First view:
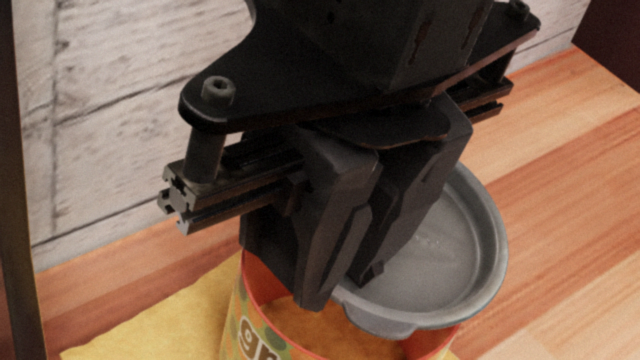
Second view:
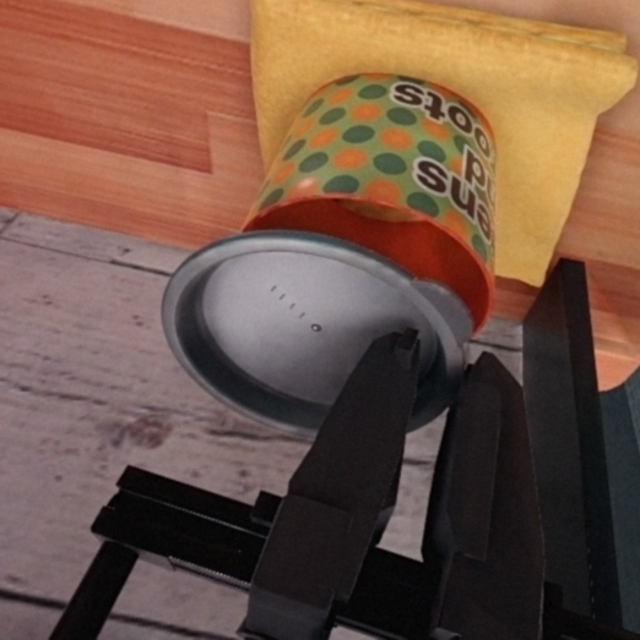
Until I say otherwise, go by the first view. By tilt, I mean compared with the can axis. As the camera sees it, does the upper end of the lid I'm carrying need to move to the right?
No
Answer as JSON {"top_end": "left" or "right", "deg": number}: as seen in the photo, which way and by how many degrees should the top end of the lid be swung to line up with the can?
{"top_end": "left", "deg": 7.0}
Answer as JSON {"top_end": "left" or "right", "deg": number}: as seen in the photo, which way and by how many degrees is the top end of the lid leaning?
{"top_end": "right", "deg": 7.0}
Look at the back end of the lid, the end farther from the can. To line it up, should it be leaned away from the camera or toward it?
Away
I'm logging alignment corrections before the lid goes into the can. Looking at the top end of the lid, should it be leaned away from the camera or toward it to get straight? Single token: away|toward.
away
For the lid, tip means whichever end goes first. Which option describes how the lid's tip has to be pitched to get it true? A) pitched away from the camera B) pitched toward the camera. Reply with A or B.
B
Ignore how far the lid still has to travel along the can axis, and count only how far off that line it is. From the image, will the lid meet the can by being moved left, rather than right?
Yes
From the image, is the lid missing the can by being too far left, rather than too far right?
No
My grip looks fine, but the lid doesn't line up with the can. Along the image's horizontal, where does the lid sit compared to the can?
To the right of it.
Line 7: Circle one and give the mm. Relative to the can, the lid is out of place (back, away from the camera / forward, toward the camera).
Back, away from the camera, 6.2 mm
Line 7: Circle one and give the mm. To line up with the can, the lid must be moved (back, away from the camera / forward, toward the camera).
Forward, toward the camera, 6.2 mm
